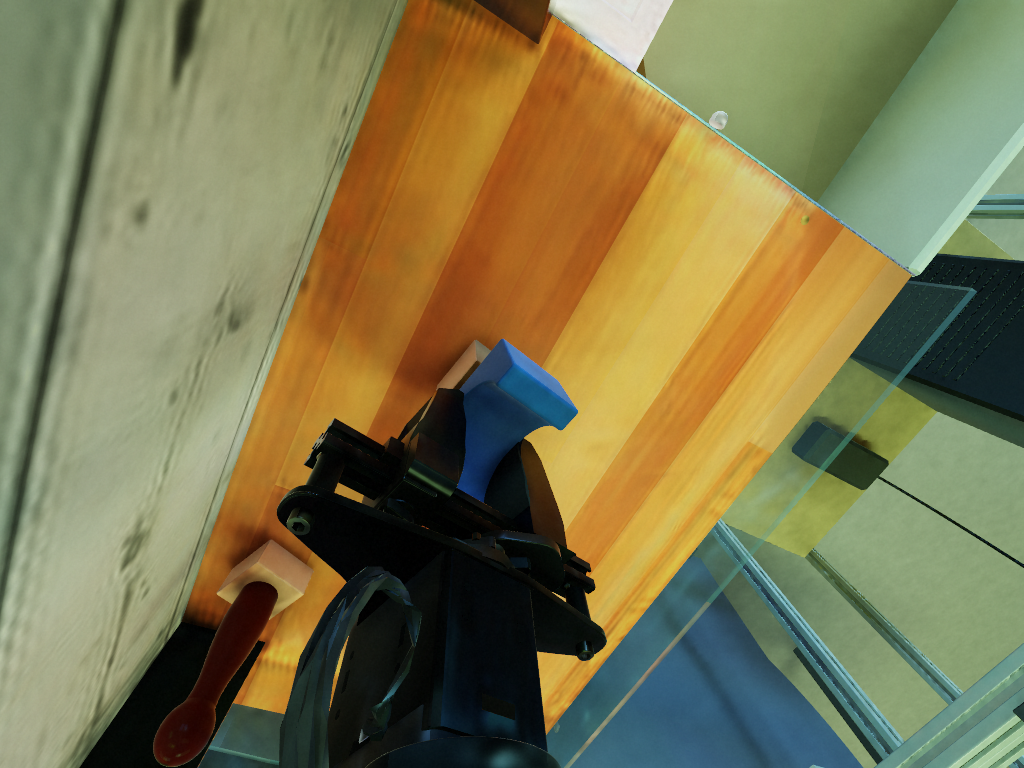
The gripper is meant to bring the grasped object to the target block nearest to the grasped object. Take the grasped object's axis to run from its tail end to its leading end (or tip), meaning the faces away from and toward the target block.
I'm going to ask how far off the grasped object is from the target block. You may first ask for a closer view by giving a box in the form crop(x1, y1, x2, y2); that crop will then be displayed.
crop(360, 310, 630, 580)
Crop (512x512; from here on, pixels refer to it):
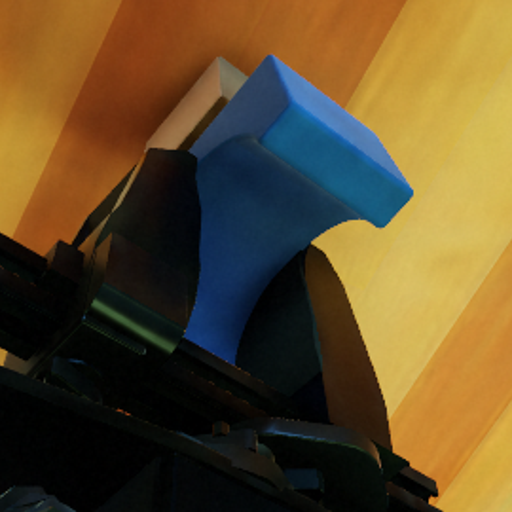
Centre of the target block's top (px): (231, 184)
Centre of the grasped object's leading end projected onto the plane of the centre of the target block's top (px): (232, 193)

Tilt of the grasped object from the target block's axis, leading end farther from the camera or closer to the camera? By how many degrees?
Closer, 2°

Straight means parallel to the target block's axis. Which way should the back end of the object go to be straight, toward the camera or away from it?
Toward the camera, by 2°.

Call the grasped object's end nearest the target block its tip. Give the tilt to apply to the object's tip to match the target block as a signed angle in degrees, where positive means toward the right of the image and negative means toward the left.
+5°

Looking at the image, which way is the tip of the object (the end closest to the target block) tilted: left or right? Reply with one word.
left
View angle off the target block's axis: 25°
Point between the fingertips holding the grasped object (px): (213, 240)
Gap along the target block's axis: 4.0 mm
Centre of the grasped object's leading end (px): (232, 201)
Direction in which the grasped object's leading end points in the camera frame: [-0.17, -0.38, 0.91]

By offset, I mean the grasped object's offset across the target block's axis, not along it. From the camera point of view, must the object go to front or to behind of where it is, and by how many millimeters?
To front, 2.1 mm
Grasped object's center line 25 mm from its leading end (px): (248, 263)
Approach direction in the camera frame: [-0.09, -0.37, 0.93]
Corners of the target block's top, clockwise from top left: (220, 92), (327, 172), (240, 269), (133, 197)
